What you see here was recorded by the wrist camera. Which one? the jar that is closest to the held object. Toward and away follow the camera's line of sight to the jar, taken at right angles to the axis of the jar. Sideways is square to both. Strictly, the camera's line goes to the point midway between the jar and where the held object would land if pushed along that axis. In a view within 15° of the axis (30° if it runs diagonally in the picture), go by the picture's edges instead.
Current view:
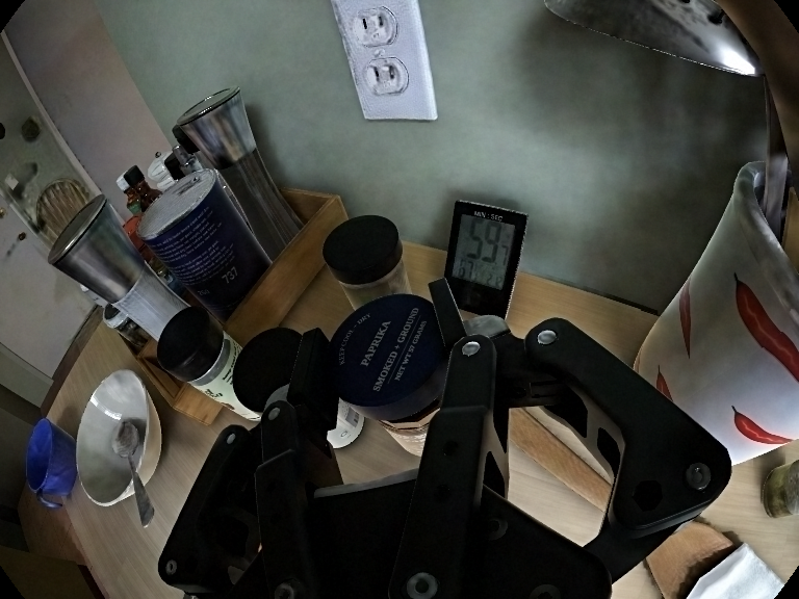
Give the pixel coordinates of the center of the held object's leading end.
(394, 362)

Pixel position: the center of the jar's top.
(404, 377)

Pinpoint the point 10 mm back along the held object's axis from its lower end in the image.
(384, 348)

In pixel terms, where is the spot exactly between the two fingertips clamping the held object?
(380, 321)

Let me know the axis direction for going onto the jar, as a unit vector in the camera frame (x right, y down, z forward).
[0.19, 0.57, 0.80]

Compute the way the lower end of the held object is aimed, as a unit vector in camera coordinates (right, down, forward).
[0.37, 0.64, 0.68]

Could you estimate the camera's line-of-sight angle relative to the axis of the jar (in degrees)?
24

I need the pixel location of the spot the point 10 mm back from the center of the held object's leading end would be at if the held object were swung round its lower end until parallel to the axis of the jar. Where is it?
(389, 350)

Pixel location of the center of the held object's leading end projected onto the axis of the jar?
(394, 357)

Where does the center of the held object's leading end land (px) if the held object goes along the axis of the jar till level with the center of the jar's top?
(404, 382)

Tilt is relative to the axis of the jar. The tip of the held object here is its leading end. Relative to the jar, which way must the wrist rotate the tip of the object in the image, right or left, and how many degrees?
Left, 7 degrees

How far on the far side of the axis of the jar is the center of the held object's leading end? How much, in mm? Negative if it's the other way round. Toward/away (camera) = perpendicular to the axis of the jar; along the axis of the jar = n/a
-2.1

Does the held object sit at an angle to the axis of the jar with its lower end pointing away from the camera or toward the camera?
Toward
